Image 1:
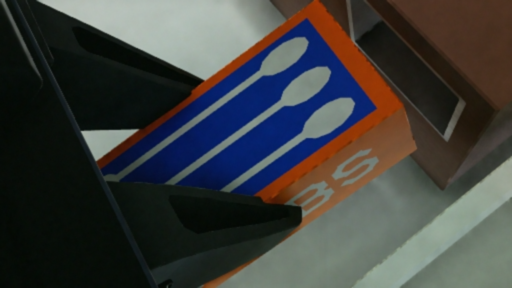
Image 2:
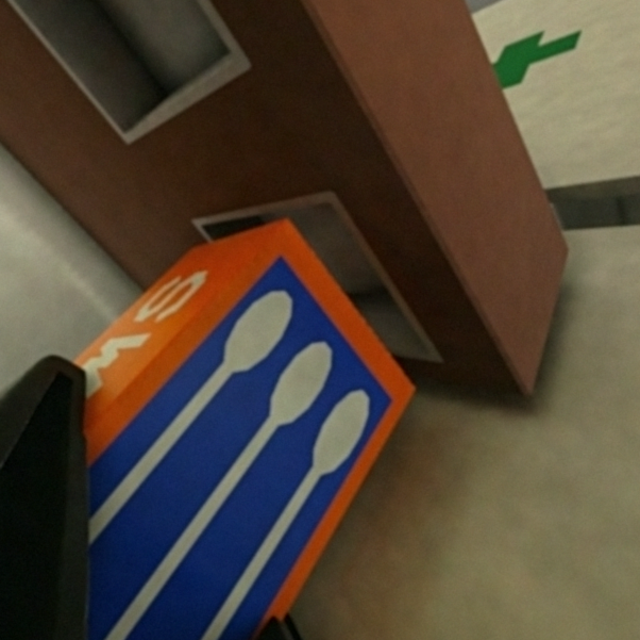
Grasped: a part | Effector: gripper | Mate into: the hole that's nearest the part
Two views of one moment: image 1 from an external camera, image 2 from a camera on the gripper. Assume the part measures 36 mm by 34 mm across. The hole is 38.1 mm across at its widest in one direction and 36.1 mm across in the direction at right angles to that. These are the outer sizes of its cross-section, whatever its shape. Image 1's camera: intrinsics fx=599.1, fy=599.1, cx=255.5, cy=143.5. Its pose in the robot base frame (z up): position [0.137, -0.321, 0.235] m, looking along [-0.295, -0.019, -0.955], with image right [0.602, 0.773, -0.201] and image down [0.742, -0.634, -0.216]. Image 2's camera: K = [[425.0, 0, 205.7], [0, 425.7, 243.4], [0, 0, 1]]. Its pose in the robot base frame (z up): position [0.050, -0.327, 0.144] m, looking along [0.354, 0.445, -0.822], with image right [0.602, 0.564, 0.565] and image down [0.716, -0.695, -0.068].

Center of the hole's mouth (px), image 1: (399, 66)
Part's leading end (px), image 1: (369, 76)
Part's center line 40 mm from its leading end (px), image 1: (244, 165)
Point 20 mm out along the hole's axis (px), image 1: (339, 115)
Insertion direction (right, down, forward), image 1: [0.77, -0.63, -0.02]
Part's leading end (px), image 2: (289, 307)
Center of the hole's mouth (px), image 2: (304, 284)
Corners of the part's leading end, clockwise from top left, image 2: (193, 247), (288, 216), (417, 388), (289, 364)
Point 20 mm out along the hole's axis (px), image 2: (254, 364)
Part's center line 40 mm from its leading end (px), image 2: (137, 492)
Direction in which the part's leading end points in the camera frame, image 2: [0.65, -0.63, 0.42]
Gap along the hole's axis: 8 mm
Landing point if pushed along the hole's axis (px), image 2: (308, 277)
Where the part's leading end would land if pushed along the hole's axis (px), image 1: (394, 57)
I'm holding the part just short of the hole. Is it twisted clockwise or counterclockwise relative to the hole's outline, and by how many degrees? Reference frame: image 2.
Counterclockwise, 8.6 degrees.
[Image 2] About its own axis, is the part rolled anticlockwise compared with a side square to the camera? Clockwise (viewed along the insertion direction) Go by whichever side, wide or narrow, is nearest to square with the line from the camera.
No
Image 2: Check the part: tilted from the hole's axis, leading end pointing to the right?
Yes
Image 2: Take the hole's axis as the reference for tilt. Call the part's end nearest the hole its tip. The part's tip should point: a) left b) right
a
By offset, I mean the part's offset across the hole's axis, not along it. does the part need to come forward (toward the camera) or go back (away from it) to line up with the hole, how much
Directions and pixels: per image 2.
back, 3 mm
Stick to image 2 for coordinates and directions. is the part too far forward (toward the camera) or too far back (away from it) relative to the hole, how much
too far forward, 3 mm
